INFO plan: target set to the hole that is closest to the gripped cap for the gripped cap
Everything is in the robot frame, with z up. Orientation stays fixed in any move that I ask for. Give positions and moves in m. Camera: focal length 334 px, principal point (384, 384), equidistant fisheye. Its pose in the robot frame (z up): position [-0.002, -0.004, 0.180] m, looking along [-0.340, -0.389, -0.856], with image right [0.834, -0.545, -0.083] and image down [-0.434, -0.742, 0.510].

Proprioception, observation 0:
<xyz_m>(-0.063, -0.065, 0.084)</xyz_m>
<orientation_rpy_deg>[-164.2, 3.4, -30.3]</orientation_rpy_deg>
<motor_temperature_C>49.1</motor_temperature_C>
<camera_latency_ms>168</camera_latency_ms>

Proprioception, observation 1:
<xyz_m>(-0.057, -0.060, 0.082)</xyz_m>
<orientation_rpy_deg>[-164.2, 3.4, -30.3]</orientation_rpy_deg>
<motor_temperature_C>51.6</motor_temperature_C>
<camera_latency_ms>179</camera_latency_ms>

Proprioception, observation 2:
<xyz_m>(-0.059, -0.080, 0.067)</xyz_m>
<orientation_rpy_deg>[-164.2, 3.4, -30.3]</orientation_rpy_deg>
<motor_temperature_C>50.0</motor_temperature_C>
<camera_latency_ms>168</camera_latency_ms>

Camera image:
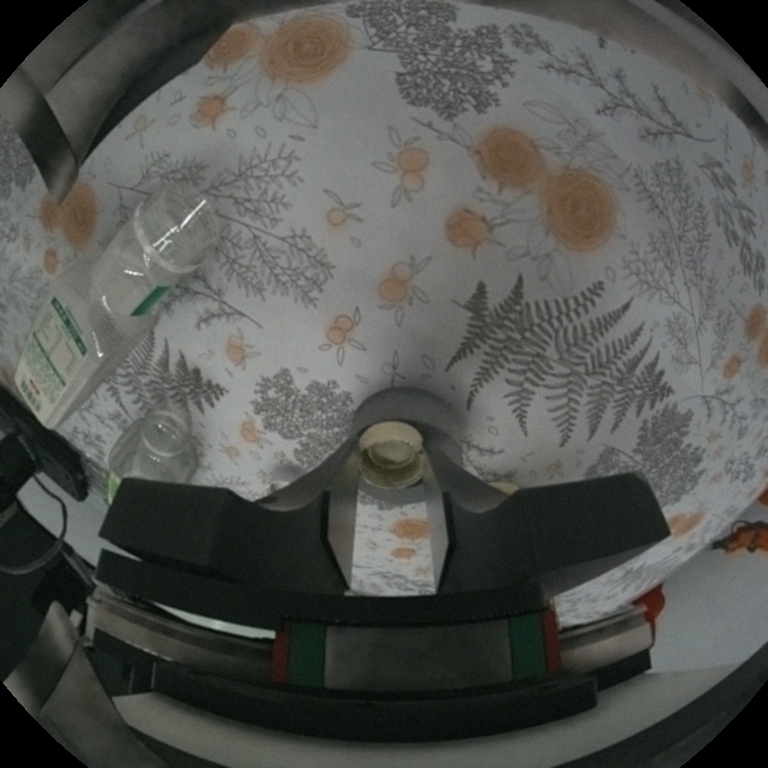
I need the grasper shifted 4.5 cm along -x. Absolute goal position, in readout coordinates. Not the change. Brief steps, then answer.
Now at (-0.059, -0.080, 0.067)
Move by (-0.045, 0.000, 0.000)
x: -0.059 - 0.045 = -0.104
y: -0.080 + 0.000 = -0.080
z: 0.067 + 0.000 = 0.067
=> (-0.104, -0.080, 0.067)
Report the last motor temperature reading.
50.0 C
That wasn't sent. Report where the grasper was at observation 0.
(-0.063, -0.065, 0.084)
